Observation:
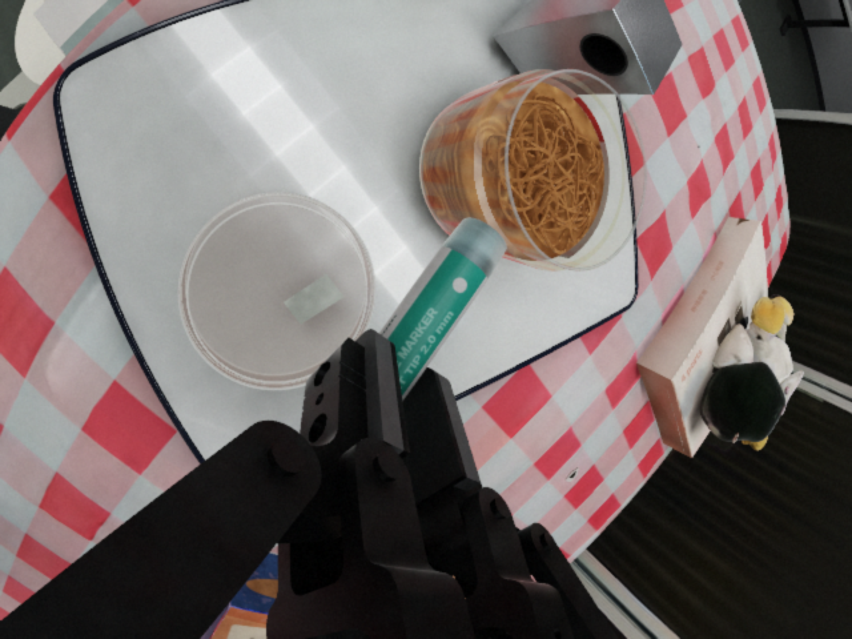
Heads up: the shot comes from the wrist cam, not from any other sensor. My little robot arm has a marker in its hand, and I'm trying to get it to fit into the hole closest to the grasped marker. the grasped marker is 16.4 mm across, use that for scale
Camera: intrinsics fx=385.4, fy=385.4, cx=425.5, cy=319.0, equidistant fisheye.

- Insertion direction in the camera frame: [0.59, -0.81, -0.01]
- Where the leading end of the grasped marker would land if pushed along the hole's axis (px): (624, 44)
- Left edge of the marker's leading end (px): (465, 216)
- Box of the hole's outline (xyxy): [582, 35, 625, 73]
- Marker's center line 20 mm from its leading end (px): (447, 287)
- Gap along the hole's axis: 100.5 mm
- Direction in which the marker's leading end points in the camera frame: [0.58, -0.81, 0.07]
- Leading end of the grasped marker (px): (486, 232)
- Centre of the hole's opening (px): (603, 55)
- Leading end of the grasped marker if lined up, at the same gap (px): (469, 232)

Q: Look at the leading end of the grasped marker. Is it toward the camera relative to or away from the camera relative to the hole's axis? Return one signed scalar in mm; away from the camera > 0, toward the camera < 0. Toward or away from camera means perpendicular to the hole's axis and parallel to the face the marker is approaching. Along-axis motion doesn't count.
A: -12.8

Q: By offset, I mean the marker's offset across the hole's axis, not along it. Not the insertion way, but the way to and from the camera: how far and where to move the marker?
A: 12.8 mm farther from the camera

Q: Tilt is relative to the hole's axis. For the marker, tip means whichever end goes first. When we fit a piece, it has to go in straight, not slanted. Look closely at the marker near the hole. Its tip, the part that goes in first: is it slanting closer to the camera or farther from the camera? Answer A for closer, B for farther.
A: B

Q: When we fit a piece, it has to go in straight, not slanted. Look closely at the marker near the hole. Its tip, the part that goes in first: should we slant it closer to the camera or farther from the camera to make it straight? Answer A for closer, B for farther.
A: A

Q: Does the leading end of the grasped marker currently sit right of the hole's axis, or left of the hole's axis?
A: Right

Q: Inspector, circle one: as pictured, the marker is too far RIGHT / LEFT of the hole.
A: Right
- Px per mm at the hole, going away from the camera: 1.6
